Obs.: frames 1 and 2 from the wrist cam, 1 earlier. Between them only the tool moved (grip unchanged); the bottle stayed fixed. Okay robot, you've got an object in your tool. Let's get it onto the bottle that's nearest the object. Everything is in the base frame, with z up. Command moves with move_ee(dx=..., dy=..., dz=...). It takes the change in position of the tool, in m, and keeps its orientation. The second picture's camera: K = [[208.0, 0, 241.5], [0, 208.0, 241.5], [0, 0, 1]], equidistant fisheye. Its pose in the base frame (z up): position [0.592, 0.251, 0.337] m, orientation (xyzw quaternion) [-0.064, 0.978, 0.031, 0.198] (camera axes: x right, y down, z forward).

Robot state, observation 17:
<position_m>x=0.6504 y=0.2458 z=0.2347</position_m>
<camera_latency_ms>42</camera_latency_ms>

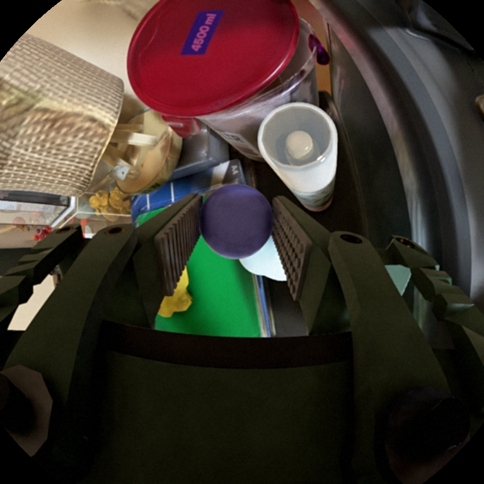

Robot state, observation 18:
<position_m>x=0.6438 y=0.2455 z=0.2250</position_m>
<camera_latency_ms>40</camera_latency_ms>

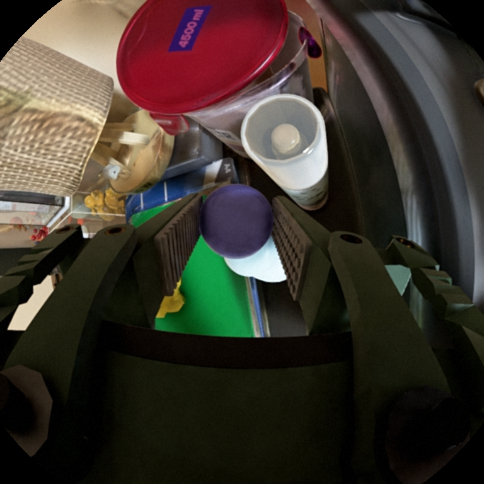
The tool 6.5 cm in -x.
move_ee(dx=-0.0650, dy=0.0000, dz=0.0000)
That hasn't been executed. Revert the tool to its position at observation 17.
move_ee(dx=0.0066, dy=0.0003, dz=0.0097)
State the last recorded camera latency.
40 ms
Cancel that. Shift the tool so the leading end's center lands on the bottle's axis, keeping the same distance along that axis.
move_ee(dx=-0.0050, dy=0.0142, dz=0.0000)
